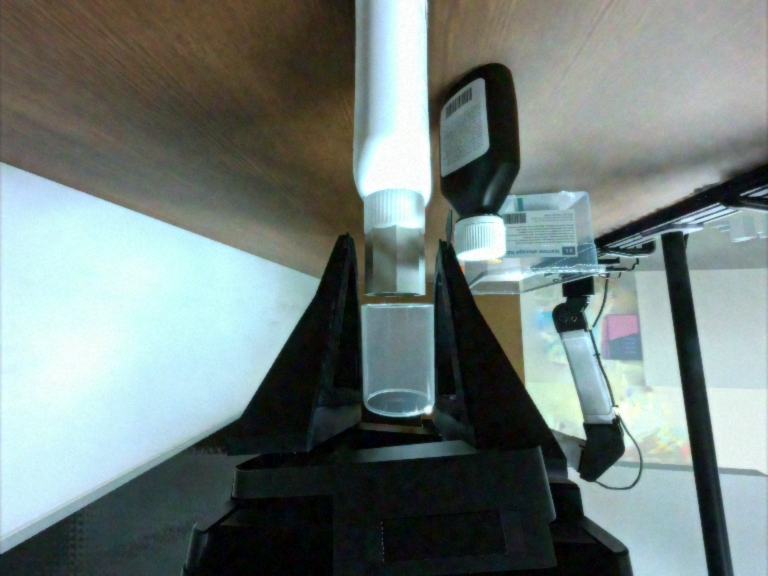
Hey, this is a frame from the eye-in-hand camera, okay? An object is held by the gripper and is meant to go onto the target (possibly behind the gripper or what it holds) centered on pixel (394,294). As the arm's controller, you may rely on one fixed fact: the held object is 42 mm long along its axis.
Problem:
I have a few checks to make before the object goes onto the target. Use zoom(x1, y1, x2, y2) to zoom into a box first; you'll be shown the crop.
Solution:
zoom(270, 260, 480, 470)
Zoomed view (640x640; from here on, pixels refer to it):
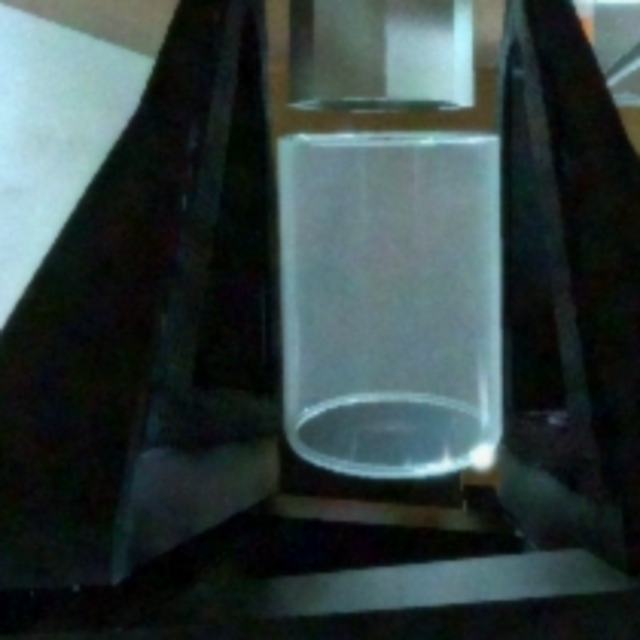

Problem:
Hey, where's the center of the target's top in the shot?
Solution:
(380, 105)

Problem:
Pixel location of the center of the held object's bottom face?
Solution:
(387, 135)

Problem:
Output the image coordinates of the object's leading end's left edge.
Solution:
(278, 136)

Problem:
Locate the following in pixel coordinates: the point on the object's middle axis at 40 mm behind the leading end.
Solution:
(392, 422)

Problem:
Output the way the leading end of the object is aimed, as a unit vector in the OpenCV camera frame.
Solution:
[-0.02, -1.00, 0.03]

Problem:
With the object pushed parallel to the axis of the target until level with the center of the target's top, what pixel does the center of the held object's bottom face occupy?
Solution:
(387, 106)

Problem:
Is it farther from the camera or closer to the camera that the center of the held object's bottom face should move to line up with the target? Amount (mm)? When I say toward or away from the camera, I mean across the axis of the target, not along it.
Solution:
Hard to tell from this view: probably between 22.0 mm closer and 1.0 mm farther. I'd look again from closer, or from another side.

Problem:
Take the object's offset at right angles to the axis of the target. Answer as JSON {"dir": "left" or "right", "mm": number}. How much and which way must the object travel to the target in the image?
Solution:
{"dir": "left", "mm": 0.9}

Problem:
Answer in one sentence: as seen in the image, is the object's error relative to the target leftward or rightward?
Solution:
Its error is rightward.

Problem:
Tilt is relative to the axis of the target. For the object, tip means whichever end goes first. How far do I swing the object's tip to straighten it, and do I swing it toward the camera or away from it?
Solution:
4.0°, away from the camera

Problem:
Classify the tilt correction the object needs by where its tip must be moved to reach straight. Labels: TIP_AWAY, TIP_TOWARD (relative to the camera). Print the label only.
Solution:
TIP_AWAY
